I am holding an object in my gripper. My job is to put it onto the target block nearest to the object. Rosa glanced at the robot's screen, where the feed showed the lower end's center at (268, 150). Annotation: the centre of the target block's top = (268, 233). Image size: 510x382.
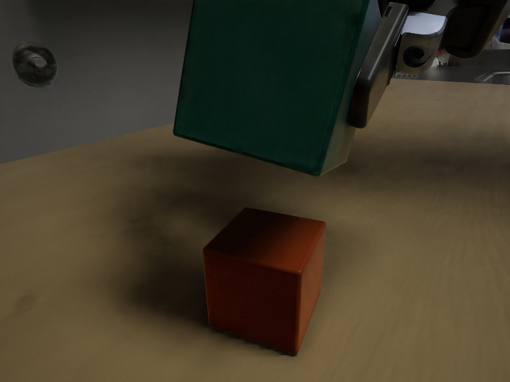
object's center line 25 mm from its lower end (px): (283, 80)
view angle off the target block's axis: 59 degrees
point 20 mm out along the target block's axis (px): (267, 188)
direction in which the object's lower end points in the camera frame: [-0.21, 0.94, 0.25]
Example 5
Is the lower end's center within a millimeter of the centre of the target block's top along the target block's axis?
no
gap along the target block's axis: 35 mm
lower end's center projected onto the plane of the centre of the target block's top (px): (268, 233)
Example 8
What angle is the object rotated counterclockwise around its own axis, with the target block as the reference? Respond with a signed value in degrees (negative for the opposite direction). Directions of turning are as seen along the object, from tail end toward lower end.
-1
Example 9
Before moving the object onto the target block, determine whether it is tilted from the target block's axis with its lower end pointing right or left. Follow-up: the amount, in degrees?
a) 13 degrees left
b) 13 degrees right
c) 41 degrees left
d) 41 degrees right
a
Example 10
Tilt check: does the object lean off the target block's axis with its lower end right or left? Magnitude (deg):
13 degrees left
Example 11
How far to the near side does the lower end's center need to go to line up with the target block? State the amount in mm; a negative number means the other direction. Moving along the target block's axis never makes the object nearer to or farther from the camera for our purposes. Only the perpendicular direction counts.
0
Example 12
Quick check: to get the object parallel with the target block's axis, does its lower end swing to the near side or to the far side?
far side
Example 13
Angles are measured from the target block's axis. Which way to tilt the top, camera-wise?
Toward the camera.
